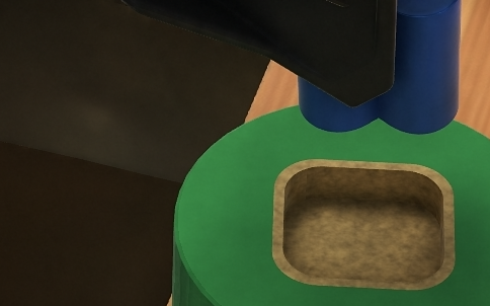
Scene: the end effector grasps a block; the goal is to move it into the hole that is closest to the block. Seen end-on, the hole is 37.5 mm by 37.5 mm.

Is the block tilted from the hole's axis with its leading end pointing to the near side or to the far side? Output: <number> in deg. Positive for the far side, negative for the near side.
8
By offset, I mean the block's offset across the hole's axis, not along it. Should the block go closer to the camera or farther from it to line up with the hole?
Closer
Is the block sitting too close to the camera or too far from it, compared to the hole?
Too far
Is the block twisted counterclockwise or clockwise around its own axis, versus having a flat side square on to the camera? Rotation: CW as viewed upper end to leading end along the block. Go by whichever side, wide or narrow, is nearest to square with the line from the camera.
clockwise
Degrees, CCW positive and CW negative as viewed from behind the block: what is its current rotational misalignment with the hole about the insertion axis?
-2°
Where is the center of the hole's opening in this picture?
[363, 223]
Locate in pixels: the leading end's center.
[380, 73]
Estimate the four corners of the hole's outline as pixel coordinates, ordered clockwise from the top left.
[285, 164], [443, 172], [444, 284], [281, 275]
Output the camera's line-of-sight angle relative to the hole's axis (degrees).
46°
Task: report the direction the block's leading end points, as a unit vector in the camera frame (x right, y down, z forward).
[0.02, 0.63, 0.78]
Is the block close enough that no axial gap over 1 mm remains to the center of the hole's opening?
no
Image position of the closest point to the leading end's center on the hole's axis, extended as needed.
[373, 106]
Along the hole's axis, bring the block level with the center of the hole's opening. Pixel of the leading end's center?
[370, 190]
